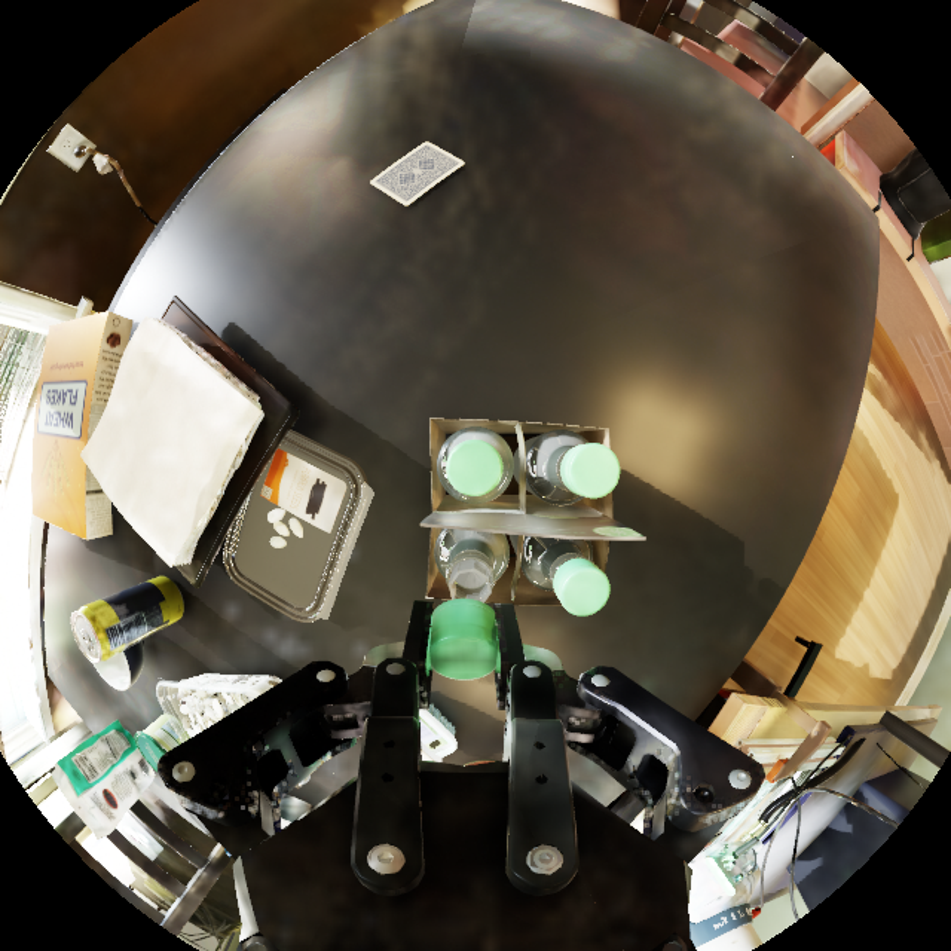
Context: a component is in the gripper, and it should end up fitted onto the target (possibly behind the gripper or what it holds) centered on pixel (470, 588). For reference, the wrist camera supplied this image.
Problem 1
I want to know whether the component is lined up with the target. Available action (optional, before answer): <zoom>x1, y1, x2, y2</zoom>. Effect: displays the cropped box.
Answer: <zoom>410, 520, 560, 670</zoom>
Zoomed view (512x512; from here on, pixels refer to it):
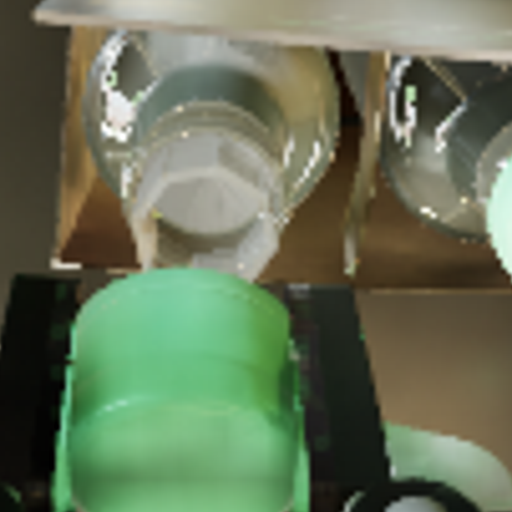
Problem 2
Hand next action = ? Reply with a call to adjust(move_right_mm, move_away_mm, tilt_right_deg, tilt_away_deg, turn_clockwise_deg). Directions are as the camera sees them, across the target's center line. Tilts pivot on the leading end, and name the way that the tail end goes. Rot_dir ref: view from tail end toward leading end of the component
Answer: adjust(1.5, 0.0, -2, -22, 0)
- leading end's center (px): (185,348)
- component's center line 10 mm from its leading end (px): (183,416)
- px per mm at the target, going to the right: 7.3
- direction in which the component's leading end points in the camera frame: [0.00, -0.41, 0.91]
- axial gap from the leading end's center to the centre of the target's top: 38.4 mm
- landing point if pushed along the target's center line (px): (193,232)
